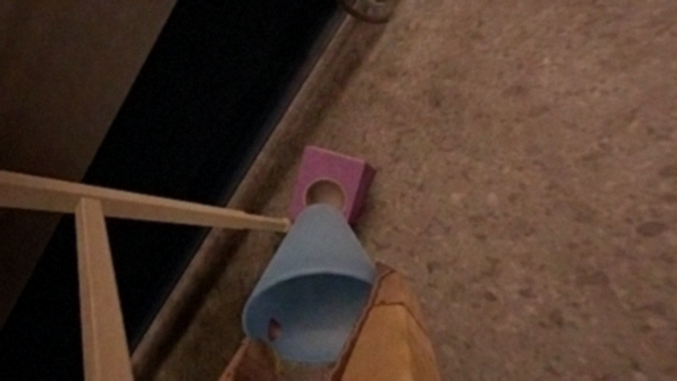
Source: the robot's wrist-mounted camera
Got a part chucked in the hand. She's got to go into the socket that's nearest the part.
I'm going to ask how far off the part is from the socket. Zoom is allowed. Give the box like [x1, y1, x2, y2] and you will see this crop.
[150, 91, 440, 381]
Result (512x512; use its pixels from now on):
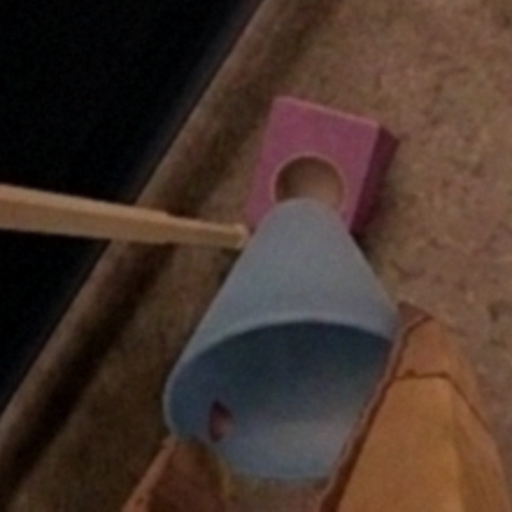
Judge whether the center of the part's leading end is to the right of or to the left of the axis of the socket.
right
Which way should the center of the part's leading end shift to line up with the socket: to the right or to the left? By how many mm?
left, 14.2 mm
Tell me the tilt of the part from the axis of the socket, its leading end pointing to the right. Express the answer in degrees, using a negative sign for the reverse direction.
-8
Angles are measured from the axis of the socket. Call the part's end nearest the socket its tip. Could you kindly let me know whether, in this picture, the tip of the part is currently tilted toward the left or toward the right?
The tip is tilted toward the left.
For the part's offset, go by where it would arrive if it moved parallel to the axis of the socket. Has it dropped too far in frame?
No
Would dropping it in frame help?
Yes
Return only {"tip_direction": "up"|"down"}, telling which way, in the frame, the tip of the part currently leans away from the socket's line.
{"tip_direction": "up"}
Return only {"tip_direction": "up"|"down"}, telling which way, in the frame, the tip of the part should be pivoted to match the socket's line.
{"tip_direction": "down"}
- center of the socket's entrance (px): (309, 191)
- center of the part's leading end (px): (301, 231)
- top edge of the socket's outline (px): (308, 155)
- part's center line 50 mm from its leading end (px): (301, 307)
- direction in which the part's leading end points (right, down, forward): [-0.07, -0.48, 0.87]
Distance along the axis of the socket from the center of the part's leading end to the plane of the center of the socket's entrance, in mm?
Hard to tell at this size: about 116 to 152 mm. A closer look would help.
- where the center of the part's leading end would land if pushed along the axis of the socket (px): (325, 174)
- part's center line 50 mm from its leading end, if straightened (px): (283, 275)
